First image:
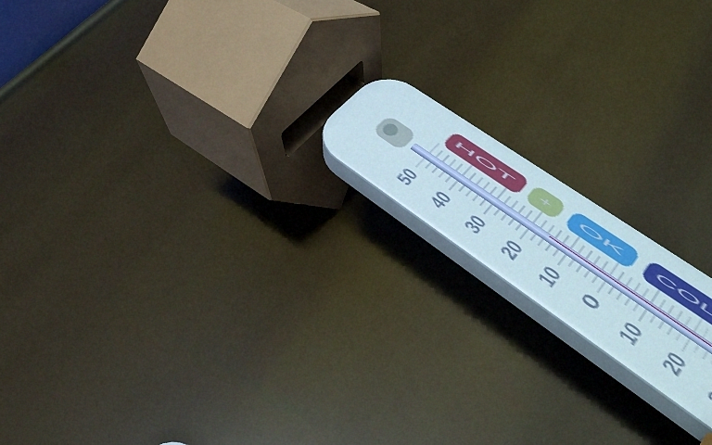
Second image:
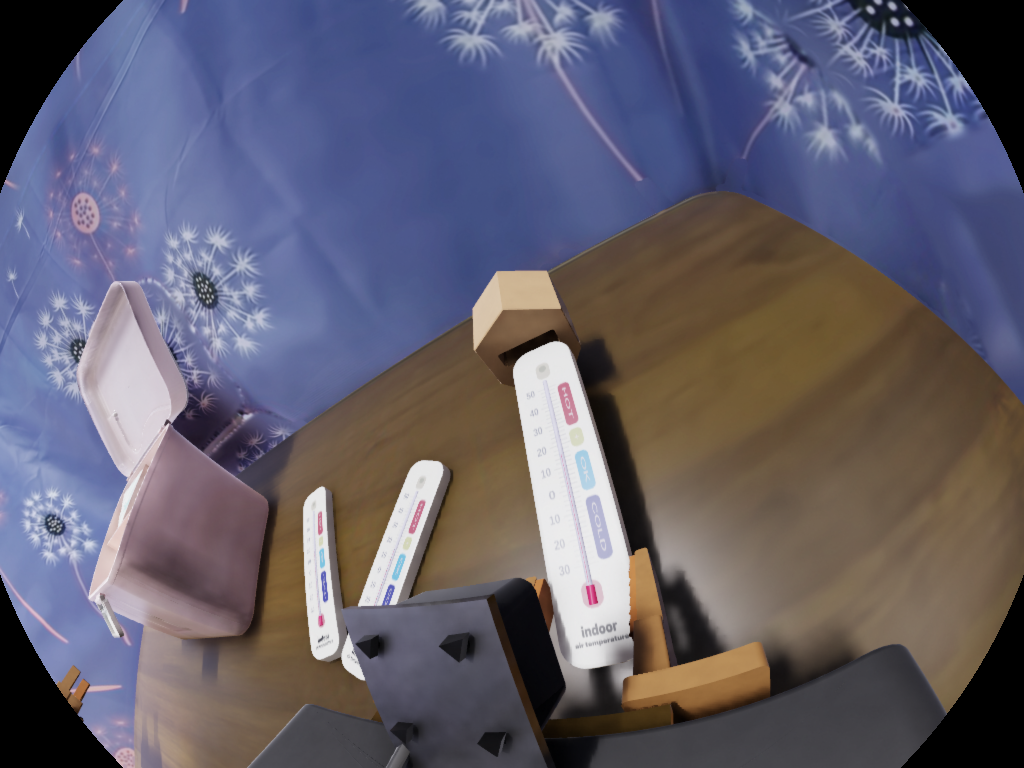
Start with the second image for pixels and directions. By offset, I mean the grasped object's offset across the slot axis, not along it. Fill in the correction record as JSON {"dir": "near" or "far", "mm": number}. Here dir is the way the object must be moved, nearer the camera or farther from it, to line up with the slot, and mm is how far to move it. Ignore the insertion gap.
{"dir": "near", "mm": 1.6}
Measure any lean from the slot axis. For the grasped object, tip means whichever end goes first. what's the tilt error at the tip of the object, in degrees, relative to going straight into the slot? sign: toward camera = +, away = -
+6°
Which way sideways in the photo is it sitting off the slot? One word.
right
